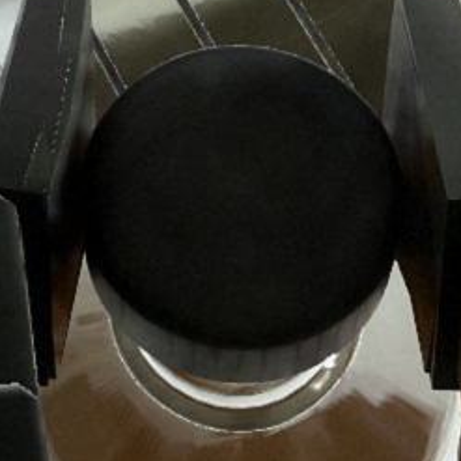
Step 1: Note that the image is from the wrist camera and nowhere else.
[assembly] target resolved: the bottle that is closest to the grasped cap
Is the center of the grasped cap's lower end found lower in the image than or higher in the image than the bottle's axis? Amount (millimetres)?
2.1 mm higher

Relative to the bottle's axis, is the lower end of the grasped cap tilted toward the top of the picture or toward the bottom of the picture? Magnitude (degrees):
8° down

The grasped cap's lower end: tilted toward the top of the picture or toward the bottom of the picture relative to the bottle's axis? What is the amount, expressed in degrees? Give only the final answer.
8° down

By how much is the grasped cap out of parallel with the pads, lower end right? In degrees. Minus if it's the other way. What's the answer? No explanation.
0

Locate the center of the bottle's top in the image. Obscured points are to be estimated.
[235, 278]

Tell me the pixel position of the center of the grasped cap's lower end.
[237, 229]

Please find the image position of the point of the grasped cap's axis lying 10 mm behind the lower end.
[240, 190]

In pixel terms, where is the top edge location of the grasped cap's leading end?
[232, 90]

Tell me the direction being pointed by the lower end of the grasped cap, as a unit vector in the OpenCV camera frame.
[0.05, 0.50, 0.87]

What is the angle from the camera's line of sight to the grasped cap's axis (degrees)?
21

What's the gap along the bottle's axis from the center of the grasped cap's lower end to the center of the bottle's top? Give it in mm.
Hard to tell when looking along the axis: about 10 to 26 mm. A side view would help.

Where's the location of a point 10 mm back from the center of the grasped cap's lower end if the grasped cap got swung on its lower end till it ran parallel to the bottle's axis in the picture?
[237, 205]

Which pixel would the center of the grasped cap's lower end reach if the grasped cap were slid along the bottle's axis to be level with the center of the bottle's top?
[237, 257]
